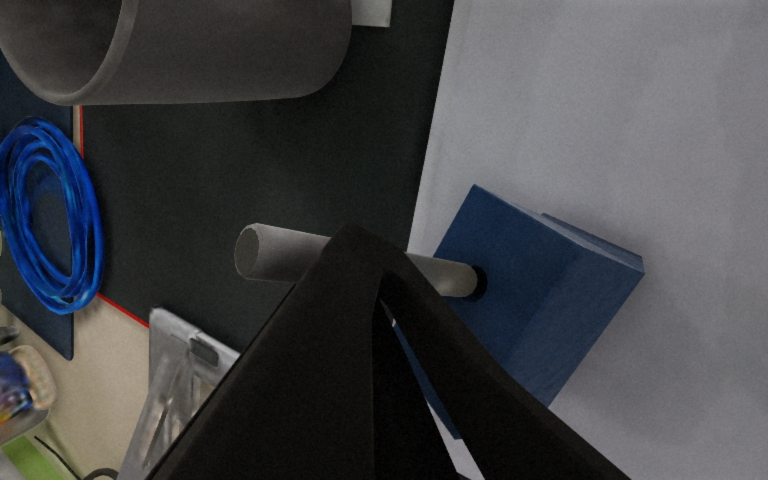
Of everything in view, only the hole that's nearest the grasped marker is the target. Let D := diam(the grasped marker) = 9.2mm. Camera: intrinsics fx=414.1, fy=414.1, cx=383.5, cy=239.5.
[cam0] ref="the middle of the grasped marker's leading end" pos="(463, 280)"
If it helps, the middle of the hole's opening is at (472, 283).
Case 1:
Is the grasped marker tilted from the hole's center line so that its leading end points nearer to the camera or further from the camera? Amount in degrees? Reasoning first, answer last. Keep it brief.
If it were straight, the grasped marker would be seen about 41° from end-on
It's seen about 32° from end-on
Its rear end leans 41 - 32 = 9° nearer to the camera, so its leading end points further from the camera
=> further, 9 degrees

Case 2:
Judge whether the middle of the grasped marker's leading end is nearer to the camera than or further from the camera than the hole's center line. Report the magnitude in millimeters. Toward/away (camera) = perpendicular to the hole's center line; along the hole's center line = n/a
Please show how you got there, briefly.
Leading end at (463, 280), hole at (472, 283)
Gap along the axis ≈ 0.8 mm
Pushed straight in, it lands at (465, 280)
Its miss has a component of 6.8 px further from the camera
Scale that way ≈ 2.87 px/mm
Offset = 6.8 / 2.87 = 2.4 mm
=> further, 2.4 mm

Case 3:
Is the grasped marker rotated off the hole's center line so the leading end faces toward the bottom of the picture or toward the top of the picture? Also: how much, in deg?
up, 3 degrees

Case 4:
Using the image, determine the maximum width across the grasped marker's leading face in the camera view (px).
33 px

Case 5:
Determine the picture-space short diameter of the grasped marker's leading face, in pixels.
28 px

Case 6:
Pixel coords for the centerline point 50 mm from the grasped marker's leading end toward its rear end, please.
(320, 260)

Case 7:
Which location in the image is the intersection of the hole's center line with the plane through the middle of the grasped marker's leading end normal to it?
(470, 283)

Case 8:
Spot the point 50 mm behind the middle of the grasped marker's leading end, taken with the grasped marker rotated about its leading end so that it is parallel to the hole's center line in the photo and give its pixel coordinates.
(301, 241)
